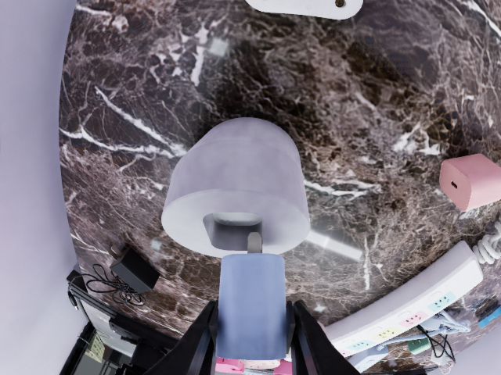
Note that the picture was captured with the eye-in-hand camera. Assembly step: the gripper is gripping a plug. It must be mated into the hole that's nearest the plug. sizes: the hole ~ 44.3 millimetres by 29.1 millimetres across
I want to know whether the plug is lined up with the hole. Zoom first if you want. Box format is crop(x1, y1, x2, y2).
crop(120, 115, 380, 375)
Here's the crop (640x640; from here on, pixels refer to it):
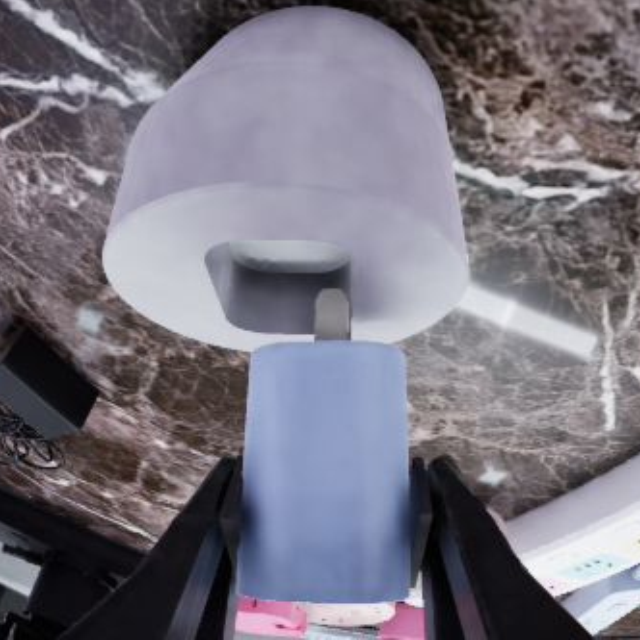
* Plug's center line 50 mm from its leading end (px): [330, 548]
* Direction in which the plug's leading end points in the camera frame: [0.02, -0.80, 0.59]
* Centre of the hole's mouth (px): [284, 295]
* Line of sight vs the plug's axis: 66°

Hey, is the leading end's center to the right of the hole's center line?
Yes

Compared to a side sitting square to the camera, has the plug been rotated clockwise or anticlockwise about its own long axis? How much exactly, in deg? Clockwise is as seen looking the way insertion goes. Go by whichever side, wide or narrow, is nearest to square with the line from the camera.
Anticlockwise, 5°

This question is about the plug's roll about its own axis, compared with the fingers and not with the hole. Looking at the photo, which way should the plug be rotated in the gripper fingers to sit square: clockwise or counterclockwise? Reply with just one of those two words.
clockwise
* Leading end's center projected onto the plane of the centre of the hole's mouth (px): [334, 296]
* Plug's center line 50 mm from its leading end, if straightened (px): [333, 548]

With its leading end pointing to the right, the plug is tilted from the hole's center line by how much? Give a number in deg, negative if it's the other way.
1
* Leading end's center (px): [334, 302]

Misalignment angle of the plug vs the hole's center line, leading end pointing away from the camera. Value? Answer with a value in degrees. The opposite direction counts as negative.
-1

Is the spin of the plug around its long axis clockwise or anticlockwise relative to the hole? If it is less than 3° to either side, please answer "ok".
Anticlockwise

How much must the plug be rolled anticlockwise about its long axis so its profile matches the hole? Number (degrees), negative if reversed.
-5
